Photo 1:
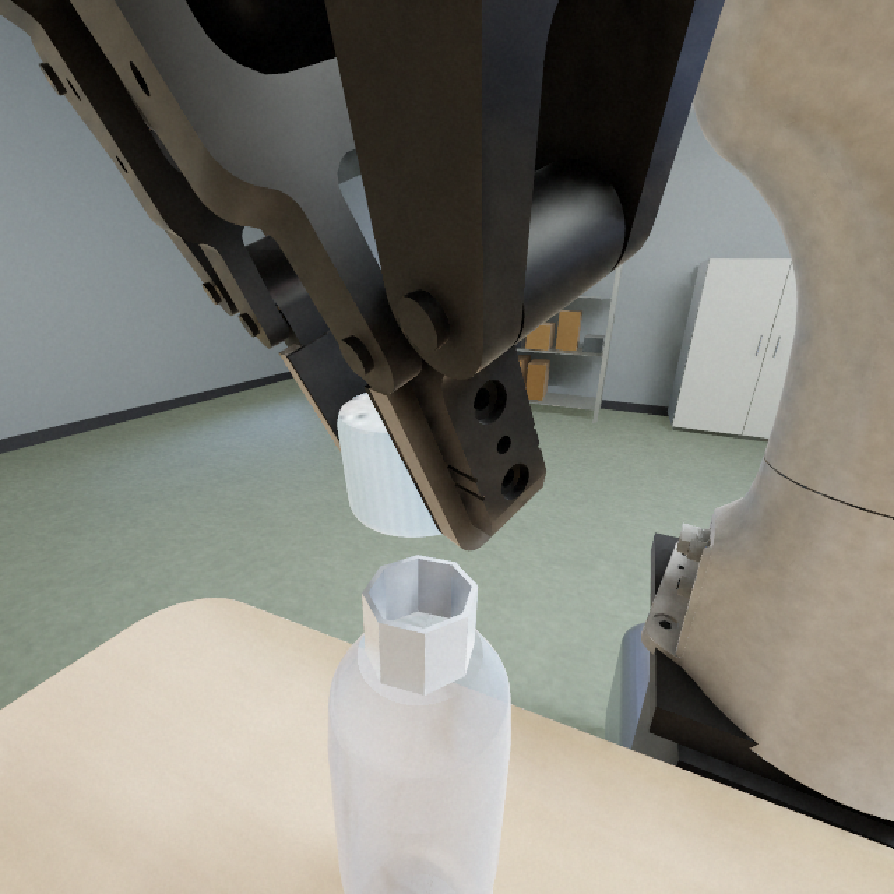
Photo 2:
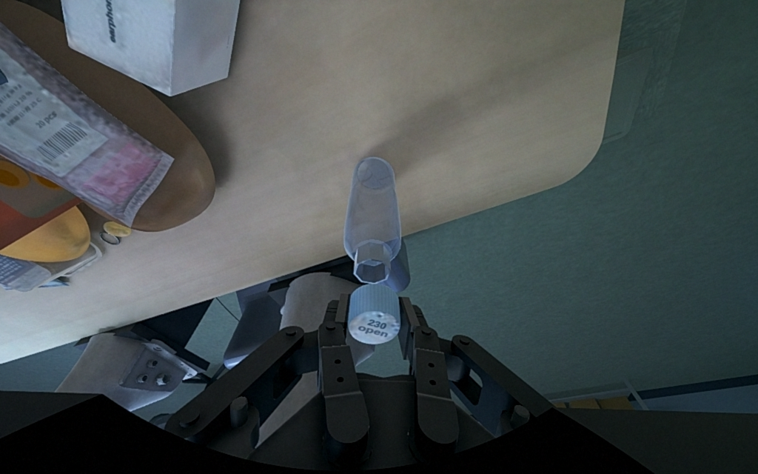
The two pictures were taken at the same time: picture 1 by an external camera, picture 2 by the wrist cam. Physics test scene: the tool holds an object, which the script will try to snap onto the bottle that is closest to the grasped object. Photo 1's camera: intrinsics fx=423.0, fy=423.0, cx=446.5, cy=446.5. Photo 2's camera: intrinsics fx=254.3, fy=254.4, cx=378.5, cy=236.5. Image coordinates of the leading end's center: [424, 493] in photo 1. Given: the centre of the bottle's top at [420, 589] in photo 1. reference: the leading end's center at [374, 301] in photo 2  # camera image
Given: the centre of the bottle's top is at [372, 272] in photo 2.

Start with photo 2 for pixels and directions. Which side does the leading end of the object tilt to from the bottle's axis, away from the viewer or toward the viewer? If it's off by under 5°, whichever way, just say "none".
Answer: away

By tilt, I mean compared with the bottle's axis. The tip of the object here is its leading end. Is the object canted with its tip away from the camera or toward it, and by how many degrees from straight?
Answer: Tip away from the camera, 7.0°

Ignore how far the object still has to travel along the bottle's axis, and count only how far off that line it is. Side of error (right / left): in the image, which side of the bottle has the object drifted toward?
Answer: Right

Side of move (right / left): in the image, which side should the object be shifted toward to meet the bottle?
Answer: Left

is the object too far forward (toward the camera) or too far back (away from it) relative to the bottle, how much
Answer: too far back, 2.3 mm

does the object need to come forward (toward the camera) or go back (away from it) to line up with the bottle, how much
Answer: forward, 2.3 mm
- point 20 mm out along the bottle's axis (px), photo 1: [421, 518]
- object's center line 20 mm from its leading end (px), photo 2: [374, 325]
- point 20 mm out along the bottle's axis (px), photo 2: [371, 293]
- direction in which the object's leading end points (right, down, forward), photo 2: [-0.02, -0.54, 0.84]
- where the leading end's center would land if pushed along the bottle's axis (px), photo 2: [374, 274]
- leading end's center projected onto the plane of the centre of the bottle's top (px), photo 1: [423, 582]

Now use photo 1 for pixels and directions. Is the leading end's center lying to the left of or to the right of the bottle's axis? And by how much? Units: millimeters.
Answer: right, 0.7 mm
